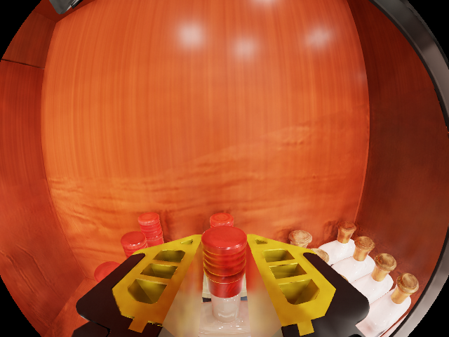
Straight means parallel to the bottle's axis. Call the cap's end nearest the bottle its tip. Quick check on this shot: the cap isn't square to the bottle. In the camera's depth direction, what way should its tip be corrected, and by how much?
Away from the camera, 4°
